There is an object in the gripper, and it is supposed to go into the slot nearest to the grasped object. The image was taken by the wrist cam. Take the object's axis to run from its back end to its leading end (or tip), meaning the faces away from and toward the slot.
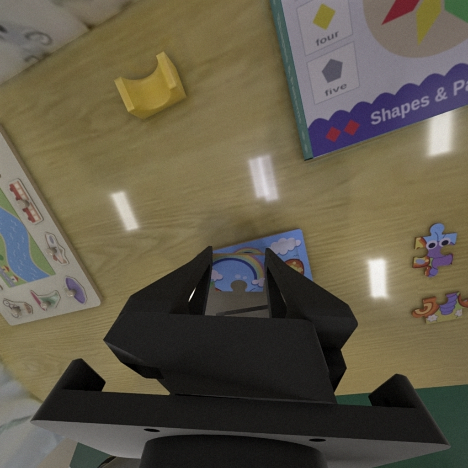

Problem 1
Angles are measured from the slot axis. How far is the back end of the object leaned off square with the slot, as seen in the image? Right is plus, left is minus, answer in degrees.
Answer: 16°

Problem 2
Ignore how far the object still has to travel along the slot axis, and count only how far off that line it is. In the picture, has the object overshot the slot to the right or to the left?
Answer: It has overshot to the left.

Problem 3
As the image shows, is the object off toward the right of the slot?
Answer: No

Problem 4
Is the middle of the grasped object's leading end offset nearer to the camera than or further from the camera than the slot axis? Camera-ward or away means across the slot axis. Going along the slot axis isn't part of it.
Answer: Further

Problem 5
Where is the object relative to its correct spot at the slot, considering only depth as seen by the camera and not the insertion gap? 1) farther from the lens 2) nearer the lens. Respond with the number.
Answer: 1

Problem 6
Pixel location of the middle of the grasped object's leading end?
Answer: (239, 290)

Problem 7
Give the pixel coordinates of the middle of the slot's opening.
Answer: (251, 309)

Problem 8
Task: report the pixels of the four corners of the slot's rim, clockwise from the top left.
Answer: (216, 312), (290, 300), (291, 305), (215, 317)

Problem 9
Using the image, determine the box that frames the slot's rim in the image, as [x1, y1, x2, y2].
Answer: [215, 300, 291, 317]

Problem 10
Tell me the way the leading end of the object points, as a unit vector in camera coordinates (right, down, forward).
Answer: [0.03, 0.84, 0.55]

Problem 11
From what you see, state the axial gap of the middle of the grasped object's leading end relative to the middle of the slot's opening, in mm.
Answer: 26.0

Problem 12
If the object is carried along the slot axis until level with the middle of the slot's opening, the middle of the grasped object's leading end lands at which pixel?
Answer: (246, 307)
